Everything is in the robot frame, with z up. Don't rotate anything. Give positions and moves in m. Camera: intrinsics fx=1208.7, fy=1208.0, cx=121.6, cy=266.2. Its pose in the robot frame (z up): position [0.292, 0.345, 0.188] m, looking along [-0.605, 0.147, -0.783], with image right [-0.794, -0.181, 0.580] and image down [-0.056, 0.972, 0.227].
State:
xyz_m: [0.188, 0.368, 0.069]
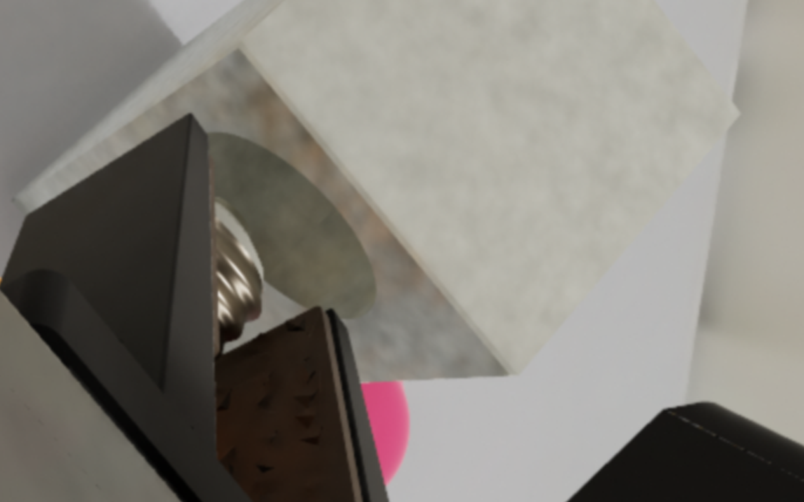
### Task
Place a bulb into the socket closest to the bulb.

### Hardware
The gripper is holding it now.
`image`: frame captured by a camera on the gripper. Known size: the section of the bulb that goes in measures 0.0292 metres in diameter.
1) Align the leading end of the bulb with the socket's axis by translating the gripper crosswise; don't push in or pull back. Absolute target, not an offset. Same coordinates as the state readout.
[0.185, 0.371, 0.072]
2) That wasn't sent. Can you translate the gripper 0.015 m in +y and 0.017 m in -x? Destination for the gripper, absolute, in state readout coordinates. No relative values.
[0.171, 0.383, 0.069]
